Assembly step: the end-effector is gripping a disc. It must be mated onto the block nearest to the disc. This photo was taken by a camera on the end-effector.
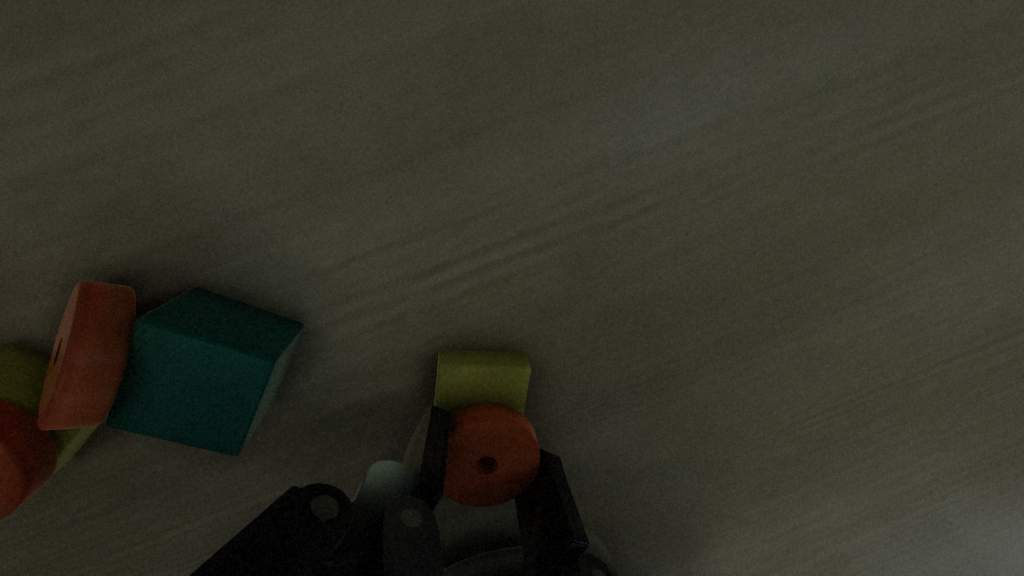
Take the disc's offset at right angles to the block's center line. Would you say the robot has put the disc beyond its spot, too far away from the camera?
Yes
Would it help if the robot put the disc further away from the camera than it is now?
No
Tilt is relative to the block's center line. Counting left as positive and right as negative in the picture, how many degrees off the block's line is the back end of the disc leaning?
4°
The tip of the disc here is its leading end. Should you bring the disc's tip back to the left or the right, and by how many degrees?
The left, 4°
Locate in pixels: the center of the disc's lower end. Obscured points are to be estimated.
(484, 444)
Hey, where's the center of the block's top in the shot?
(481, 404)
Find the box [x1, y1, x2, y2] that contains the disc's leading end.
[432, 400, 536, 484]
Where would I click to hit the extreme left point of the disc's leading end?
(432, 452)
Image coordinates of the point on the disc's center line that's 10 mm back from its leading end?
(485, 465)
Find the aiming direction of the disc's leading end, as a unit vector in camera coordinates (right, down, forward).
[-0.10, -0.33, 0.94]
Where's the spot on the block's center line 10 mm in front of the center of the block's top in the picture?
(484, 423)
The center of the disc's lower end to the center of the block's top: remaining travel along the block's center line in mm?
1.4 mm
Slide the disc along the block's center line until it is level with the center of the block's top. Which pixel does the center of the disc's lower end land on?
(484, 441)
